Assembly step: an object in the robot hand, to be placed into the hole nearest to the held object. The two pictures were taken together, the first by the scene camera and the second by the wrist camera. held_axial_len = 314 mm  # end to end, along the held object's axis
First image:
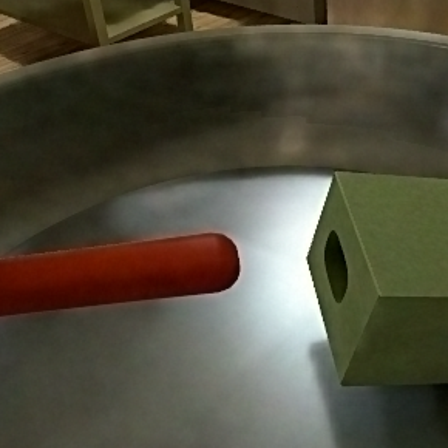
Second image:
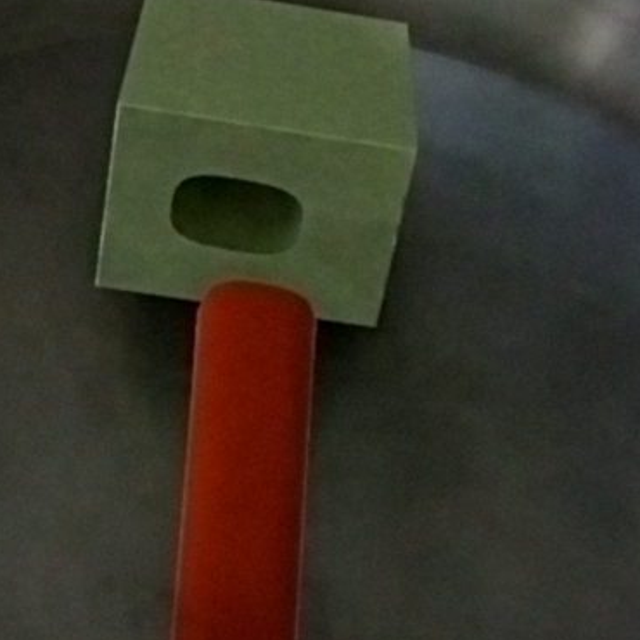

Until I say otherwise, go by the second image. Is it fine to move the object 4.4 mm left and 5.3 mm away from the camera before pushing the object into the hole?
Not yet. Tilt the object's tail end 11° towards the camera, pivoting on its leading end. Then make that move, and guide it straight in.
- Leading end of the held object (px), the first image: (238, 259)
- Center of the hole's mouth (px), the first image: (335, 266)
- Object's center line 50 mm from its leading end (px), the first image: (25, 284)
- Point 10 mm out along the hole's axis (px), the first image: (300, 265)
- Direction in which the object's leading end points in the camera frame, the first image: [0.97, -0.09, 0.22]
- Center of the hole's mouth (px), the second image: (236, 215)
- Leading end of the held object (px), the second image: (258, 291)
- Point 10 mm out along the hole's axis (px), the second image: (232, 249)
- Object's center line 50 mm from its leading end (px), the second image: (236, 592)
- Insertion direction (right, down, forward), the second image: [0.00, -0.50, 0.86]
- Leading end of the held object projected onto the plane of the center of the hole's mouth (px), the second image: (267, 189)
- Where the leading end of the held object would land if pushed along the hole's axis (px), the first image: (344, 262)
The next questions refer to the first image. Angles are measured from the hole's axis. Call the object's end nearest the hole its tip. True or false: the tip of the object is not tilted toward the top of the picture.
False
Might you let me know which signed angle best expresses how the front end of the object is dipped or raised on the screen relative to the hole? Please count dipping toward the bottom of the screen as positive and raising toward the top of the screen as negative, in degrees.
-8°
